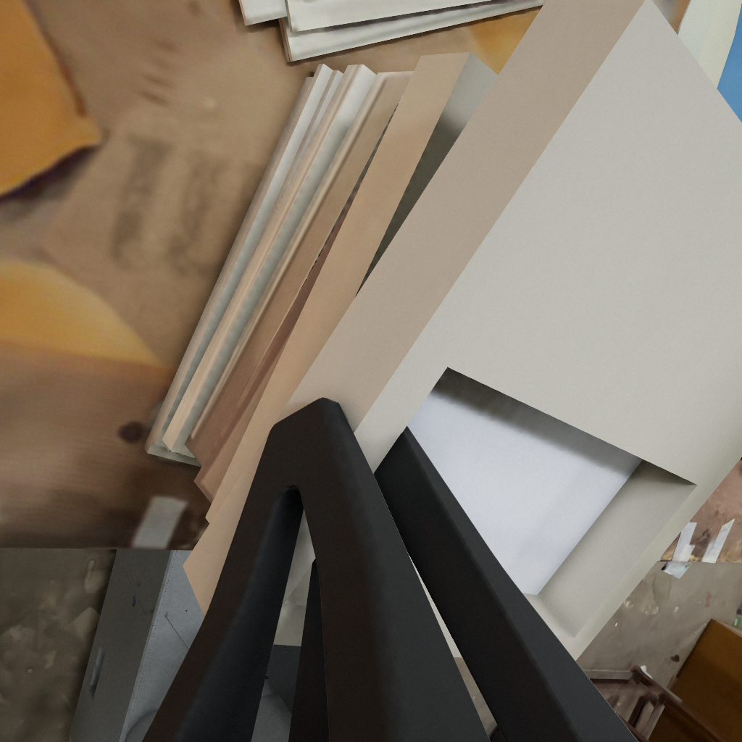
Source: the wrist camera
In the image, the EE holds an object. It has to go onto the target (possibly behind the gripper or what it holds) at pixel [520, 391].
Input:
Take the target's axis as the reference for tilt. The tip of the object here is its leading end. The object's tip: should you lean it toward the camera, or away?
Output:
away
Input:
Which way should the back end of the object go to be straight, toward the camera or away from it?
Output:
Toward the camera, by 5°.
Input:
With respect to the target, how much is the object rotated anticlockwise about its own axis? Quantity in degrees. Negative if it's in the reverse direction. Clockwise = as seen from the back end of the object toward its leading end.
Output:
-1
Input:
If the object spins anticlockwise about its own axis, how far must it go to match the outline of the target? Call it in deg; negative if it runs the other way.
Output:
1
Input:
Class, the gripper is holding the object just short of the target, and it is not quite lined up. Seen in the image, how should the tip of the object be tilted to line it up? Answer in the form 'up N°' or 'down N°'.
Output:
down 12°
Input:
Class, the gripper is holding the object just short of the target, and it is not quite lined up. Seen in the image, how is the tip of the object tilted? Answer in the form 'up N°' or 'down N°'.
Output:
up 12°
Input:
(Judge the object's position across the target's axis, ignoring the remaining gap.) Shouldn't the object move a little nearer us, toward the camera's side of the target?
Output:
No
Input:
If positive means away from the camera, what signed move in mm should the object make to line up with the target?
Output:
+18.3 mm
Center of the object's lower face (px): (540, 393)
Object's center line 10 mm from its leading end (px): (569, 418)
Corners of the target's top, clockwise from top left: (469, 49), (731, 270), (554, 622), (230, 556)
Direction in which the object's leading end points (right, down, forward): [-0.47, -0.50, 0.72]
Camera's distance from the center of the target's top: 20.4 cm
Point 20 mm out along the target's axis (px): (575, 416)
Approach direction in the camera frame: [-0.51, -0.29, 0.81]
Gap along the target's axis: 23.1 mm
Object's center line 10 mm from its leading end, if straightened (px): (572, 408)
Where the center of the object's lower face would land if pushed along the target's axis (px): (476, 364)
